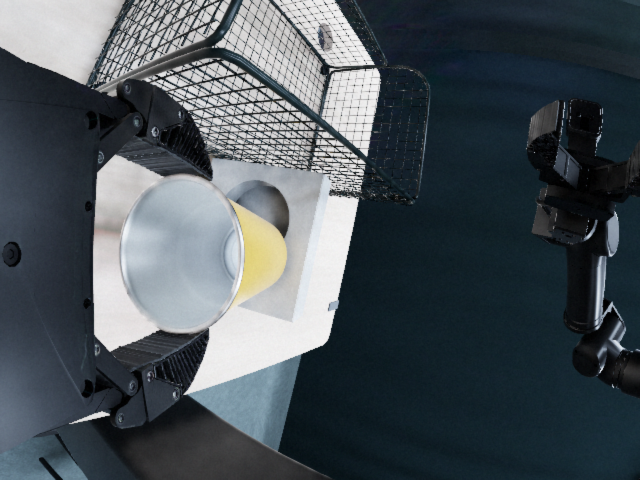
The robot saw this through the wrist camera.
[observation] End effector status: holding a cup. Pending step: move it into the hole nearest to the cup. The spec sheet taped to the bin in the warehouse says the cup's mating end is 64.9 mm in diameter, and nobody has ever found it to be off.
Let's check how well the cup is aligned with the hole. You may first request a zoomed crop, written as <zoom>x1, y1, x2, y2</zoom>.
<zoom>90, 140, 350, 400</zoom>
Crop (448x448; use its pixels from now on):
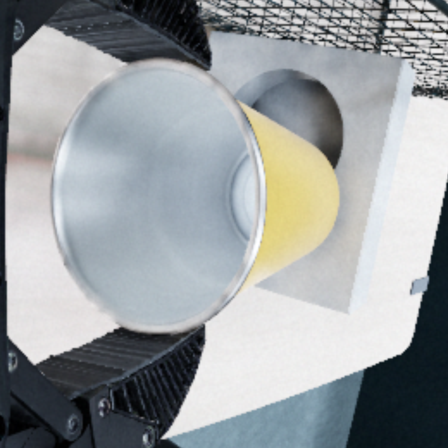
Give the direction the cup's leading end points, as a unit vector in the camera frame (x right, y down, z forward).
[0.20, 0.05, 0.98]
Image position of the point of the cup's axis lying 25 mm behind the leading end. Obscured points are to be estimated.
(259, 197)
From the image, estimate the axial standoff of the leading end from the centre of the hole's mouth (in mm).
1.6
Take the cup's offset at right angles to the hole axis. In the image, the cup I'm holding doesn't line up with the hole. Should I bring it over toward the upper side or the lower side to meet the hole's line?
upper
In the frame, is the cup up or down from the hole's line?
It's down from the line in the frame.
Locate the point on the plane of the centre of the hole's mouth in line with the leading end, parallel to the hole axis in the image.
(283, 197)
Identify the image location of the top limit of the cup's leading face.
(290, 137)
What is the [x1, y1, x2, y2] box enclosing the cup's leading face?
[228, 137, 339, 258]
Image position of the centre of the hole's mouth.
(278, 136)
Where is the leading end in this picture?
(281, 197)
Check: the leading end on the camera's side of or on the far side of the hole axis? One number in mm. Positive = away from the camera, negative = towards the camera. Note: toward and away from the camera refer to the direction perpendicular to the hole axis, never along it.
-7.3
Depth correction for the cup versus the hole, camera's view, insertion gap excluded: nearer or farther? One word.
farther
